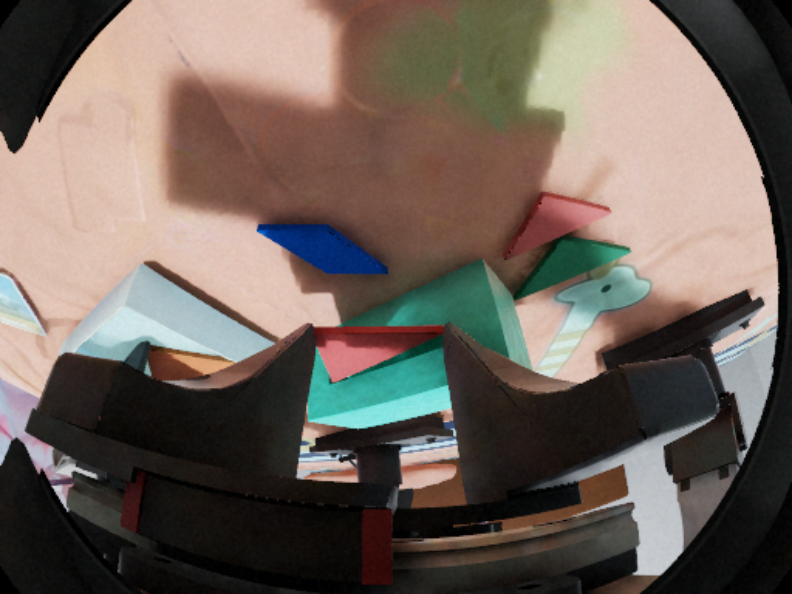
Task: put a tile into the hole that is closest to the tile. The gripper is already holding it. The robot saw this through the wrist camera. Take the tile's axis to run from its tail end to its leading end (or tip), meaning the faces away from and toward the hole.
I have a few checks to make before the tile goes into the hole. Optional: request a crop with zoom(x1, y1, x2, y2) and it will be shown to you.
zoom(270, 220, 550, 500)
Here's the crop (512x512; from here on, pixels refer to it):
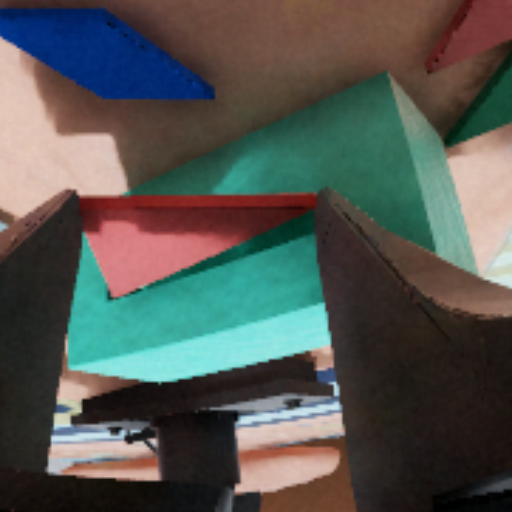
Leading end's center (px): [201, 255]
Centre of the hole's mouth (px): [208, 256]
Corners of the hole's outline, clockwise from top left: [106, 278], [337, 193], [342, 222], [106, 302]
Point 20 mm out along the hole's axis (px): [163, 238]
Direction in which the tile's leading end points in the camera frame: [0.70, 0.41, 0.58]
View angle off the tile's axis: 52°
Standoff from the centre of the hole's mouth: 6.8 mm
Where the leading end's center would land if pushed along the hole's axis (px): [215, 260]
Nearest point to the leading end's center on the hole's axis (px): [193, 250]

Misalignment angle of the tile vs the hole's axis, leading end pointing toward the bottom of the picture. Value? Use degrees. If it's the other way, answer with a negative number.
1

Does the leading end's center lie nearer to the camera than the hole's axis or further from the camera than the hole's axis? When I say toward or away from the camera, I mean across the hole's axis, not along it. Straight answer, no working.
Nearer

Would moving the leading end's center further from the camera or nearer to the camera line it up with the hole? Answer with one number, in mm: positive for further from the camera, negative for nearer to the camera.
3.3

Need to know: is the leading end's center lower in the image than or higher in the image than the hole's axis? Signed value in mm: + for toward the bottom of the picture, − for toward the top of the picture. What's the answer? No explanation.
0.5

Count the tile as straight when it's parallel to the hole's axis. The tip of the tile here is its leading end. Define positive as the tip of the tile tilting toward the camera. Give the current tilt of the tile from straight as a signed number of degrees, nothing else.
10

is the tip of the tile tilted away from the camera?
no
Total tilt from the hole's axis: 10°
